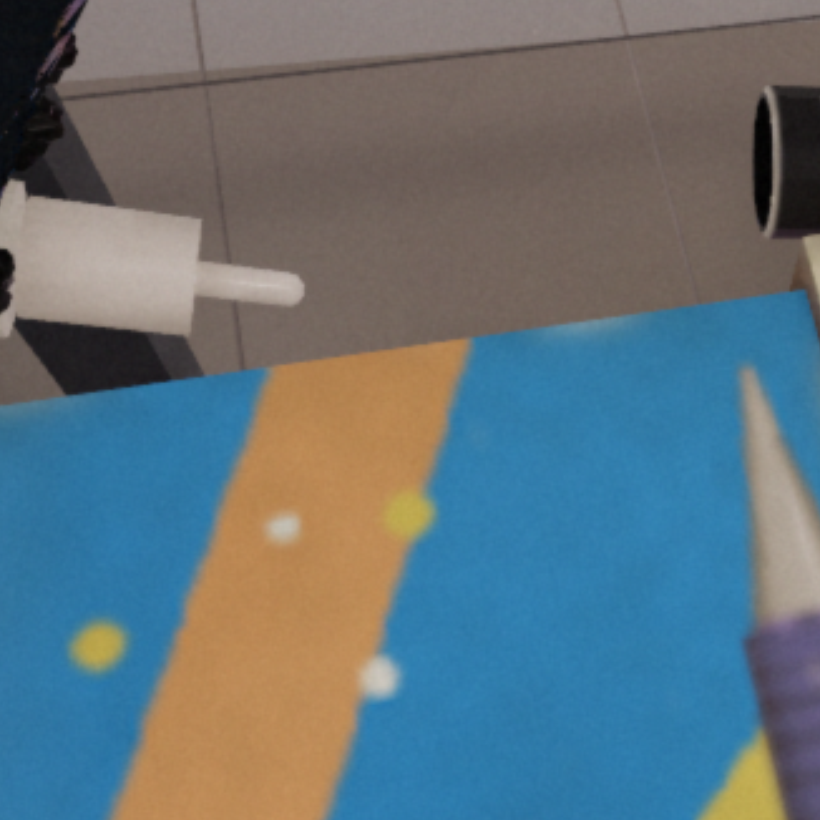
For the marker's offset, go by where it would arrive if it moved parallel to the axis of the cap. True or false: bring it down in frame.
False

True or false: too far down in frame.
True

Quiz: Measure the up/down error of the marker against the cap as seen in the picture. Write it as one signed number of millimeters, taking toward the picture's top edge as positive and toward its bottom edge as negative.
-8.5 mm

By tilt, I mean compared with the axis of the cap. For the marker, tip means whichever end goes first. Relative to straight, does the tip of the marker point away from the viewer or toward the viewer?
away

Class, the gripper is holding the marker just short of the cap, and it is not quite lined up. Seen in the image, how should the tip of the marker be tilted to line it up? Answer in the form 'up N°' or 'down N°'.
up 8°
